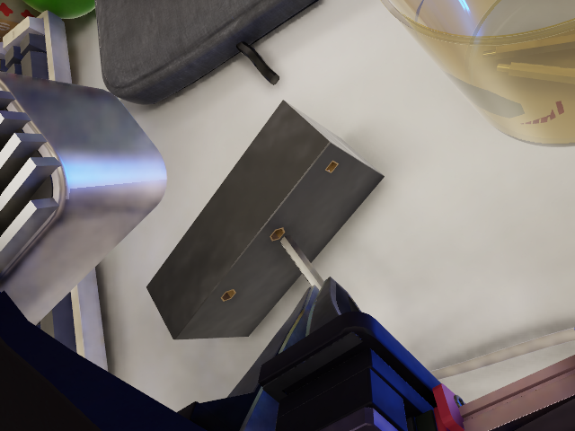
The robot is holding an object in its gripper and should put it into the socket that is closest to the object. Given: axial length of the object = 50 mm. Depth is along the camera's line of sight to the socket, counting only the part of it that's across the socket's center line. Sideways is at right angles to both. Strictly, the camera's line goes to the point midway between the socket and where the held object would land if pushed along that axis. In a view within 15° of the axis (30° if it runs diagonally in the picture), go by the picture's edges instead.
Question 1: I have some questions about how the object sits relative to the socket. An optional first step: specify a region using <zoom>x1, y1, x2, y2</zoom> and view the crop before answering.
<zoom>240, 210, 340, 310</zoom>
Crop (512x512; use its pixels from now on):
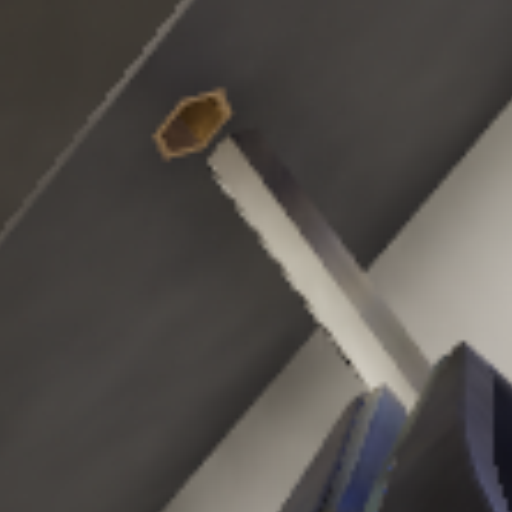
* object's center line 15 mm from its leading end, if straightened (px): [341, 279]
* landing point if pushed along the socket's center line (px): [216, 129]
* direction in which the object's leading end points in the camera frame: [-0.51, -0.67, 0.54]
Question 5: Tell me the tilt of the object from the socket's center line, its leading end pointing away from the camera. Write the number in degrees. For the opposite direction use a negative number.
-1
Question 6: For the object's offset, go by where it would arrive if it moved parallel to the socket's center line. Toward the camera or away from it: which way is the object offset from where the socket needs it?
Away
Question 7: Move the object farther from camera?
No
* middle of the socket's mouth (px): [193, 124]
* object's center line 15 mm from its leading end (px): [333, 287]
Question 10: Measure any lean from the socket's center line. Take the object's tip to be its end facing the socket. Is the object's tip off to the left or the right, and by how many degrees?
The right, 3°
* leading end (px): [234, 150]
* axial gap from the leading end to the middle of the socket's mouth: 2.6 mm
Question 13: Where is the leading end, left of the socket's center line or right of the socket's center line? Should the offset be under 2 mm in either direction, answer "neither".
neither
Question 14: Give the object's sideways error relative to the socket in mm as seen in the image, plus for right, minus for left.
+1.2 mm
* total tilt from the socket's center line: 3°
